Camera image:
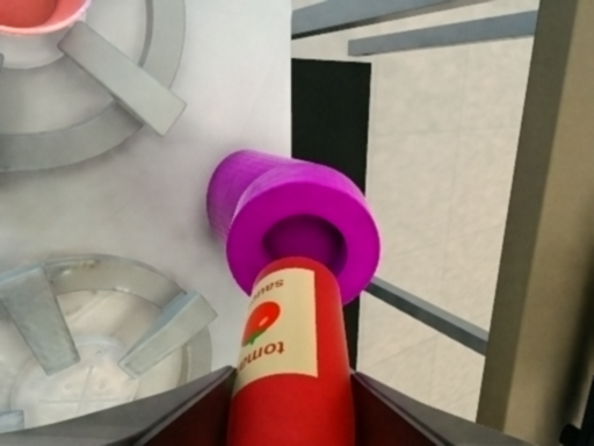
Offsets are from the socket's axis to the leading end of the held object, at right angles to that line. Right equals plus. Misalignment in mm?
-3 mm

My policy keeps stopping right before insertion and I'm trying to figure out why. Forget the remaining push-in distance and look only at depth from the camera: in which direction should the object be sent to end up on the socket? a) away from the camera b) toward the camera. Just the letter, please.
b

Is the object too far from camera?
Yes

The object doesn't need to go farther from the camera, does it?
No, it doesn't.
